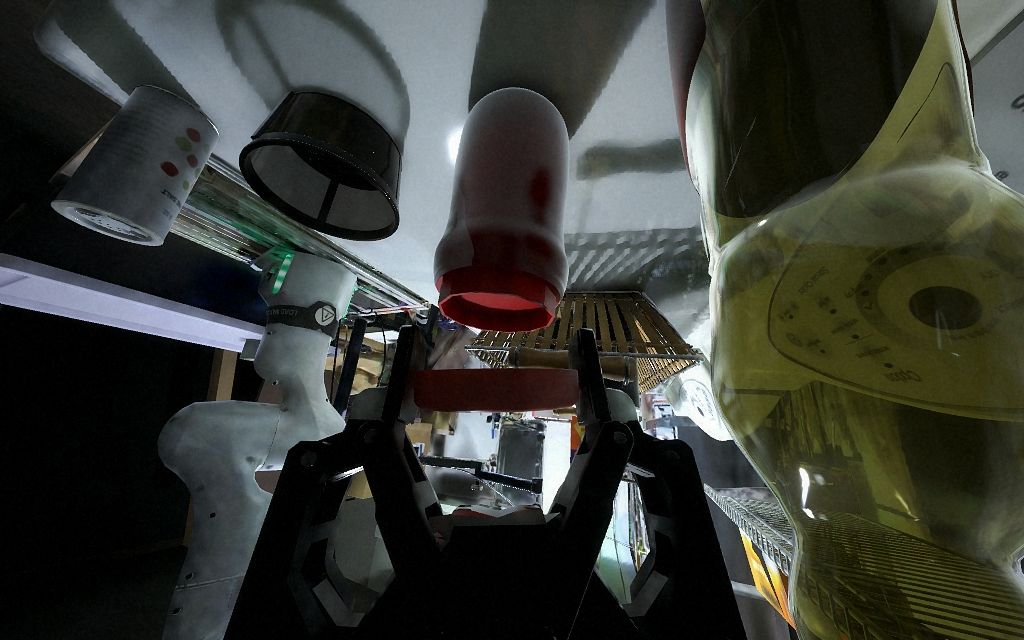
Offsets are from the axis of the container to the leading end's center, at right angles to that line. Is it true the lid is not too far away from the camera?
Yes

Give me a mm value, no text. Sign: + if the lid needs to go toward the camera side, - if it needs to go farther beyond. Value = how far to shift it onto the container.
-18

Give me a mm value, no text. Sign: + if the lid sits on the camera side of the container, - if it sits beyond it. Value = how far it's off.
18

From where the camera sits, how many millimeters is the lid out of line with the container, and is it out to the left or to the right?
3 mm, to the right

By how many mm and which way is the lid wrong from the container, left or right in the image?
3 mm right

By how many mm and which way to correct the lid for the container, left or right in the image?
3 mm left

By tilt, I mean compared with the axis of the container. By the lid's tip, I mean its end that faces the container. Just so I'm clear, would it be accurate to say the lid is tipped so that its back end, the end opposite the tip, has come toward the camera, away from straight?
No

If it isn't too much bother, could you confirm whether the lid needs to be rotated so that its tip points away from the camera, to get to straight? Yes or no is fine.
Yes

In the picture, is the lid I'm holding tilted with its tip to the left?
Yes

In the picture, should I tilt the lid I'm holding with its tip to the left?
No
